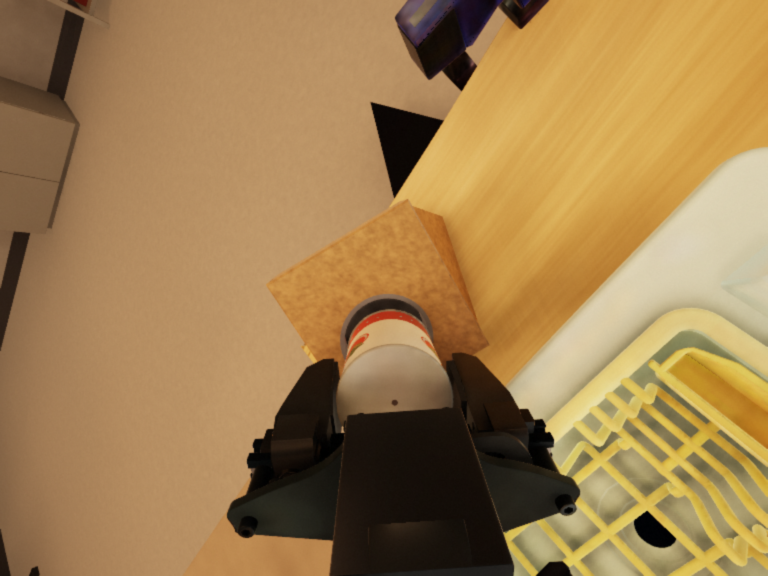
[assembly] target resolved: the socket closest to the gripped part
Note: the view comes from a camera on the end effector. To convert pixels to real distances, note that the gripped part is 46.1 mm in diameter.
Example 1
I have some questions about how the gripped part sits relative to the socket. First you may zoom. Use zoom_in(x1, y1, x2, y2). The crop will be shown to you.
zoom_in(280, 270, 450, 440)
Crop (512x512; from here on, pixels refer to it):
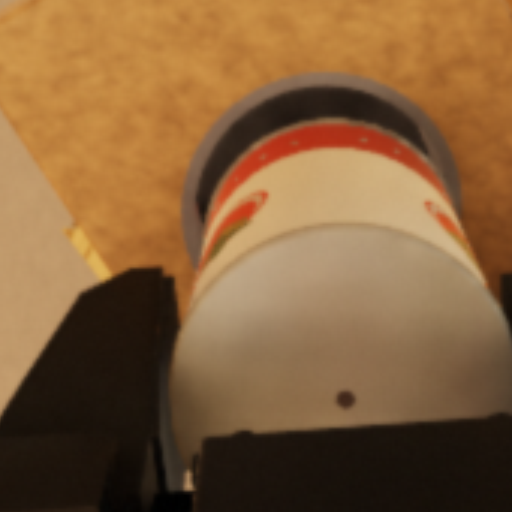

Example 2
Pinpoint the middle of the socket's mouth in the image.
[323, 210]

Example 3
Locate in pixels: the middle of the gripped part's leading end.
[332, 244]

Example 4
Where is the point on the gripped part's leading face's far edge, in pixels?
[370, 359]

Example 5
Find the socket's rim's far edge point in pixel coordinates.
[360, 323]

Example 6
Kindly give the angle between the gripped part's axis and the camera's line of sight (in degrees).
19°

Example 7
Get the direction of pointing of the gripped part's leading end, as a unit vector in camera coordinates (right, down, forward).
[-0.01, -0.18, 0.98]

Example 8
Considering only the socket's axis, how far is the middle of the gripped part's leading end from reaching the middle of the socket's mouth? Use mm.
9.9 mm

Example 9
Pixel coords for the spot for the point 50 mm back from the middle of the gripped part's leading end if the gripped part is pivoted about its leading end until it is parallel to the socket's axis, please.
[372, 366]

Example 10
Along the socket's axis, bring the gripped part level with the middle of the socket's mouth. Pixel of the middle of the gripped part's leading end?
[326, 226]

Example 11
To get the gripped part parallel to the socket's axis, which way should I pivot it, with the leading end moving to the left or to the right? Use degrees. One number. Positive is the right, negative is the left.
-4

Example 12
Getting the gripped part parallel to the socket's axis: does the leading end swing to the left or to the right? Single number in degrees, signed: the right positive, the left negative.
-4

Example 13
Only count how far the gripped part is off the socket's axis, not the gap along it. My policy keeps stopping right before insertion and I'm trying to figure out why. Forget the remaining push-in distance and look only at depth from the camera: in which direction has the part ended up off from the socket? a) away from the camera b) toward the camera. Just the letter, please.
a

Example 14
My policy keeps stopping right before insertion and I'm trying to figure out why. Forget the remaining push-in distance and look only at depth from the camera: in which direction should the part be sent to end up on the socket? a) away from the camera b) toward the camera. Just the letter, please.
b
